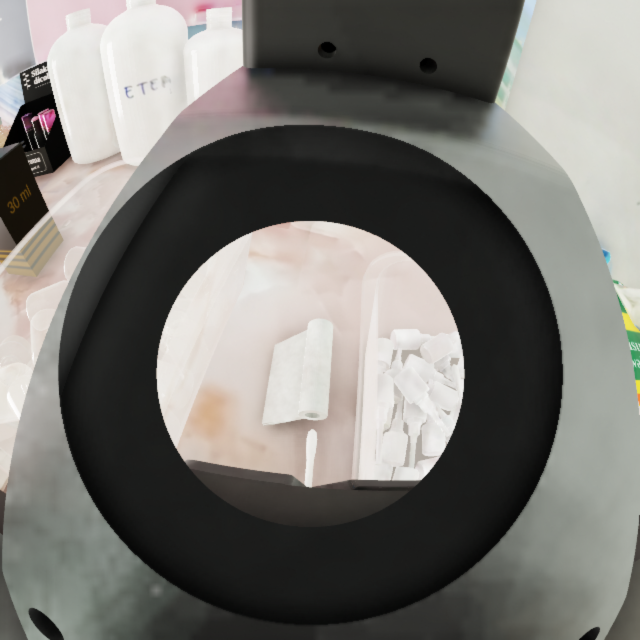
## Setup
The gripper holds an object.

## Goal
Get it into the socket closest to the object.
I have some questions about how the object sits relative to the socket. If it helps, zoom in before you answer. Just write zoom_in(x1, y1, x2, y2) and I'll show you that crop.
zoom_in(270, 370, 390, 490)
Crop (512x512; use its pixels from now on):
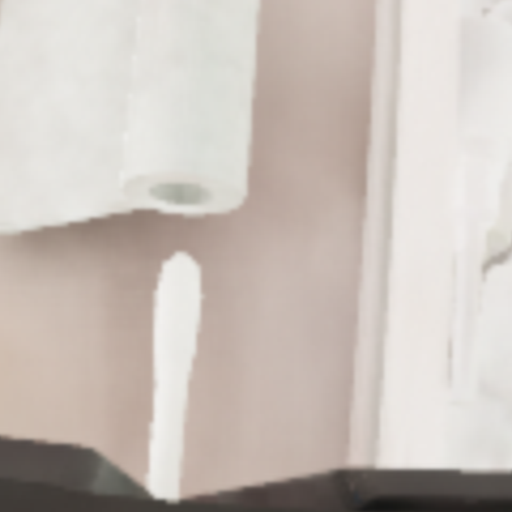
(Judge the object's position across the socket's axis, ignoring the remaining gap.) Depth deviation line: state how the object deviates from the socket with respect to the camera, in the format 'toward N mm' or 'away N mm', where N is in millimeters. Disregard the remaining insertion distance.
toward 5 mm
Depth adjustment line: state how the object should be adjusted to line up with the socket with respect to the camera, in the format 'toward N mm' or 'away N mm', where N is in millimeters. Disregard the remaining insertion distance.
away 5 mm
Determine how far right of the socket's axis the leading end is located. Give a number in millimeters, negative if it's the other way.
0
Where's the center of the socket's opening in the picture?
[182, 194]
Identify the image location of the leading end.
[182, 255]
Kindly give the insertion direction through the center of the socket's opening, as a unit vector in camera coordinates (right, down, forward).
[0.07, -0.80, 0.59]
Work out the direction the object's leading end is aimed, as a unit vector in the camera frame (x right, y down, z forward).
[0.07, -0.80, 0.59]
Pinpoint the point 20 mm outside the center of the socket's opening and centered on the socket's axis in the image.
[165, 384]
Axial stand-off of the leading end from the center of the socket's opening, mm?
8 mm
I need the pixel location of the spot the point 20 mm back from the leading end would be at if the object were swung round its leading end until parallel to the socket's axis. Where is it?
[164, 457]
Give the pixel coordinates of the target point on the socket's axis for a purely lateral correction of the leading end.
[176, 268]
